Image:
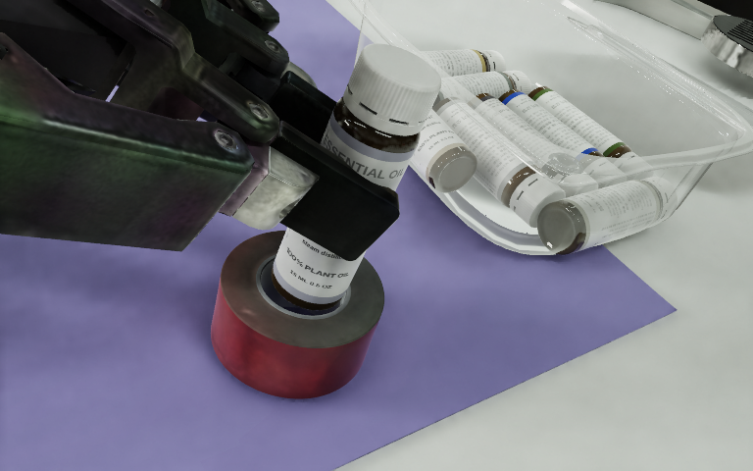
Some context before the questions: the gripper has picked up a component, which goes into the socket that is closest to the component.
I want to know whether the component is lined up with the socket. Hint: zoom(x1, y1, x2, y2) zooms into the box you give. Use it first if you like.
zoom(150, 50, 550, 450)
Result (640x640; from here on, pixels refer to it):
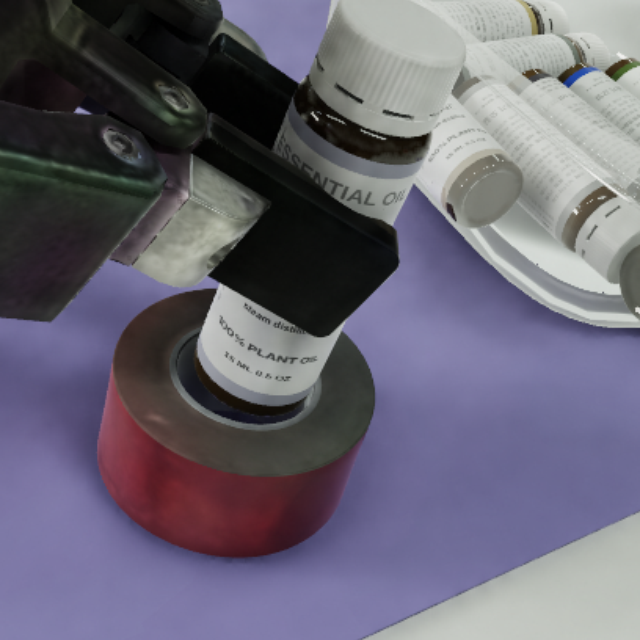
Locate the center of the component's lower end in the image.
(250, 374)
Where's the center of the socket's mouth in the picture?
(245, 373)
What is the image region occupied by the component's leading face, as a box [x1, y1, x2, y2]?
[192, 332, 308, 420]
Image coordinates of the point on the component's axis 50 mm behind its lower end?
(343, 165)
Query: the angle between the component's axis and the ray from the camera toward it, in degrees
49°
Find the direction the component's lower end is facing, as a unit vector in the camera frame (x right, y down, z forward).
[-0.36, 0.73, 0.58]
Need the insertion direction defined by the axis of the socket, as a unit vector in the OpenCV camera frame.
[-0.25, 0.75, 0.61]
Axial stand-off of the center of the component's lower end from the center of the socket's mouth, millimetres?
2.2 mm
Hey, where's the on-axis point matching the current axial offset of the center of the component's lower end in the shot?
(248, 365)
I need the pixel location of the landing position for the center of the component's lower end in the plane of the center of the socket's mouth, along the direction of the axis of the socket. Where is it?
(248, 382)
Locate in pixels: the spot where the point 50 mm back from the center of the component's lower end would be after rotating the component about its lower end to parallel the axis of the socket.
(308, 158)
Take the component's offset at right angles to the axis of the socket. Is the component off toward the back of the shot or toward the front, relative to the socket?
Toward the front
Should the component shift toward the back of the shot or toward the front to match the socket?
Toward the back
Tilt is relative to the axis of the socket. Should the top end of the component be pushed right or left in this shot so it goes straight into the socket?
Left.
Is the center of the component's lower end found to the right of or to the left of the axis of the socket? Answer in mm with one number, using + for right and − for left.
+1.0
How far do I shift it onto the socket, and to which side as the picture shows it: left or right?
1.0 mm to the left
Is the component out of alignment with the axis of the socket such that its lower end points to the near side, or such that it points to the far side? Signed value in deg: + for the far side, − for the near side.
-2
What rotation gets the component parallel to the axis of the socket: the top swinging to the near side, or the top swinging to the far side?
near side
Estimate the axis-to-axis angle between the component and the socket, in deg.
7°
